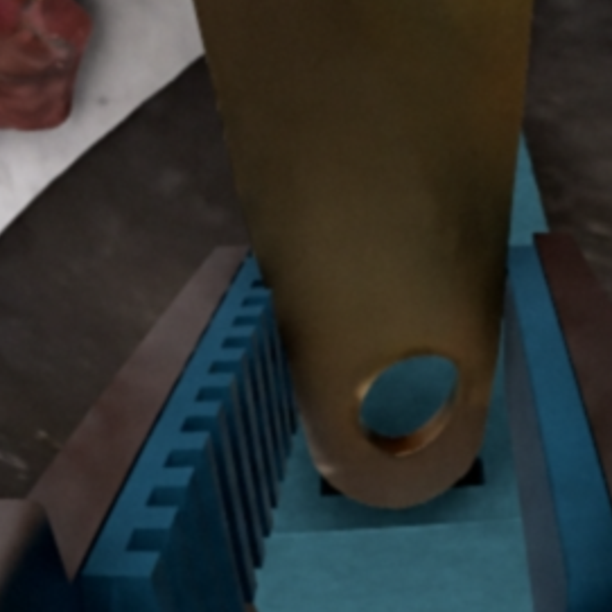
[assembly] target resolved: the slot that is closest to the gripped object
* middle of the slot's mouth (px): [401, 476]
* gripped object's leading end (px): [402, 499]
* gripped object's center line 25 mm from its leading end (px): [386, 347]
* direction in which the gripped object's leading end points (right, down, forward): [0.04, 0.71, 0.70]
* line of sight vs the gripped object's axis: 35 degrees
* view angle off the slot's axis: 37 degrees
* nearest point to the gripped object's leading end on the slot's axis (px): [399, 463]
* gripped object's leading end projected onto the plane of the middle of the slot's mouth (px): [404, 512]
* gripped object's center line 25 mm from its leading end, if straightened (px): [382, 347]

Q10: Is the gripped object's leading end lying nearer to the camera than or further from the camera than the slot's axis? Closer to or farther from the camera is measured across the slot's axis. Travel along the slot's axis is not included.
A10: nearer

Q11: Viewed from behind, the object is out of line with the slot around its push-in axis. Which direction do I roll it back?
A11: Clockwise
